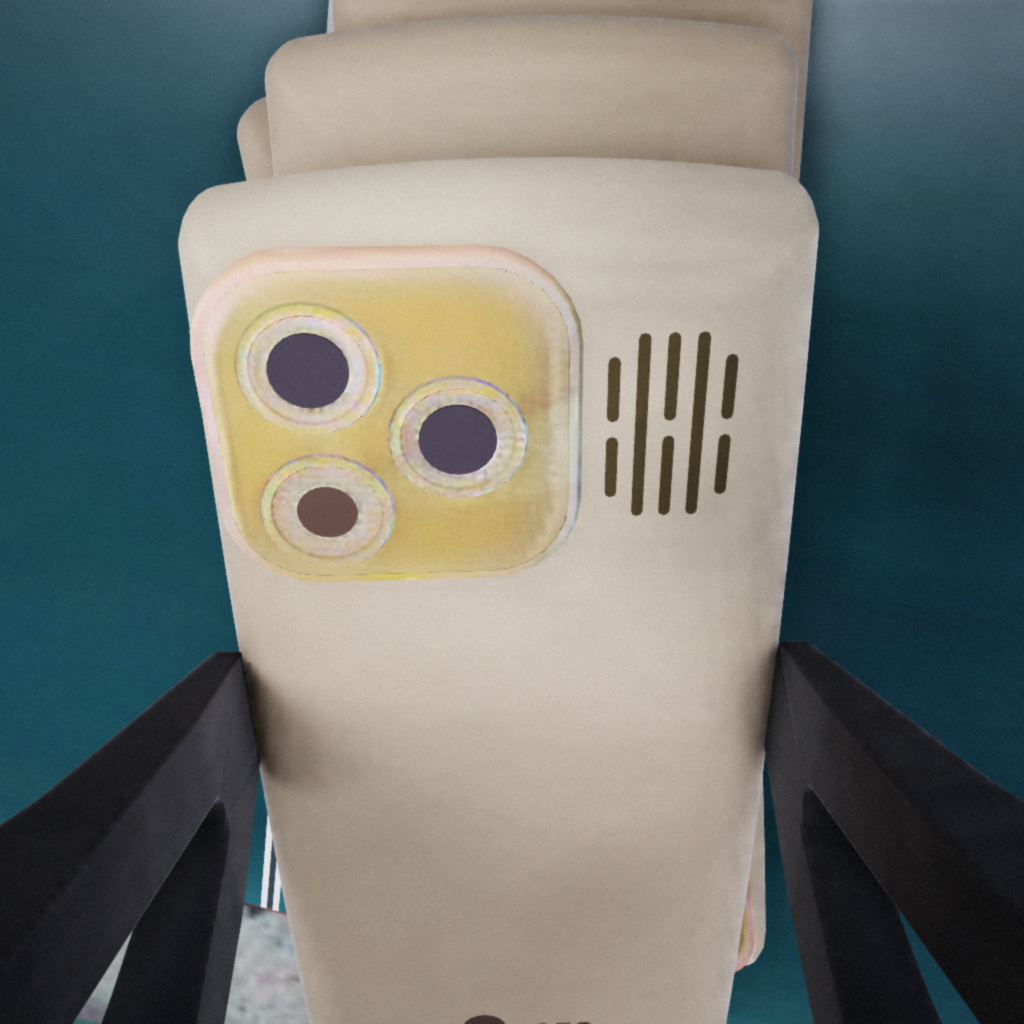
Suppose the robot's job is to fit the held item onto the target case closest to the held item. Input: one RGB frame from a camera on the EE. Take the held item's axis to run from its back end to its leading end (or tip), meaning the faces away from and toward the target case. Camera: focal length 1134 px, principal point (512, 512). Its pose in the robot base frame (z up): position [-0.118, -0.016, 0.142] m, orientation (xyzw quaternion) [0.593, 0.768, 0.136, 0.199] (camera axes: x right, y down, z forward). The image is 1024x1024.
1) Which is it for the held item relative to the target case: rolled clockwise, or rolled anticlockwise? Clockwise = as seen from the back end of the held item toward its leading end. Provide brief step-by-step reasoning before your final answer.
Across its leading end, its midline runs from (265, 776) to (758, 760)
Matched to the target case, that would run from (266, 782) to (759, 755)
So it's rolled about 2° clockwise
Final answer: Clockwise

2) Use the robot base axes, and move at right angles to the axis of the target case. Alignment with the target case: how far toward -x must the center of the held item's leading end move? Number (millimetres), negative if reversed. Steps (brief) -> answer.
Move to the right ≈ -1.5 mm, along [-0.04, 1.00, 0.00]
Move away from the viewer ≈ -7.8 mm, along [1.00, 0.04, 0.00]
x: -1.5 × -0.04 + -7.8 × 1.0 = -7.7 mm
Final answer: 7.7

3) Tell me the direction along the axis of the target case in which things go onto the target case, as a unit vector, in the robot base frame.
[0.00, 0.00, -1.00]

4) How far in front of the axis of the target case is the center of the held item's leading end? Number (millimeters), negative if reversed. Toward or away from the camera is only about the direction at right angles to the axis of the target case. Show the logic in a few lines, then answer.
Leading end at (512, 768), target case at (528, 639)
Gap along the axis ≈ 14.3 mm
Pushed straight on, it lands at (529, 694)
Its miss has a component of 52.8 px away from the viewer
Scale that way ≈ 6.75 px/mm
Offset = 52.8 / 6.75 = 7.8 mm
Final answer: -7.8

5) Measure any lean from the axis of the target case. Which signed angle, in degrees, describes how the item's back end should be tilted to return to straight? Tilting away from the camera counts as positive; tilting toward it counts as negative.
-5°

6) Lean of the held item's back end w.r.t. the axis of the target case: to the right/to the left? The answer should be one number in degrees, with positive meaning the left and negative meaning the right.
-11

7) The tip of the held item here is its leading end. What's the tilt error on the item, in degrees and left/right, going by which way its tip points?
11° left

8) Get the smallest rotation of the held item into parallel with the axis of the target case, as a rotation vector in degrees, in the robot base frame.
[11, -4, 0]

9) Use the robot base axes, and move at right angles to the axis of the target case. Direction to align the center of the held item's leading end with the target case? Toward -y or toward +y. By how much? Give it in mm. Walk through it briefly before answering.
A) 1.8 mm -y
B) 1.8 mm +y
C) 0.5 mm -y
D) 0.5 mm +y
Move to the right ≈ -1.5 mm, along [-0.04, 1.00, 0.00]
Move away from the viewer ≈ -7.8 mm, along [1.00, 0.04, 0.00]
y: -1.5 × 1.0 + -7.8 × 0.04 = -1.8 mm
Final answer: A
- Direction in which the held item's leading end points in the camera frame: [-0.02, -0.55, 0.84]
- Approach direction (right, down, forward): [0.14, -0.44, 0.88]
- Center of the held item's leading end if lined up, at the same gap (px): (511, 710)
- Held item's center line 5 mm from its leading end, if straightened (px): (505, 798)
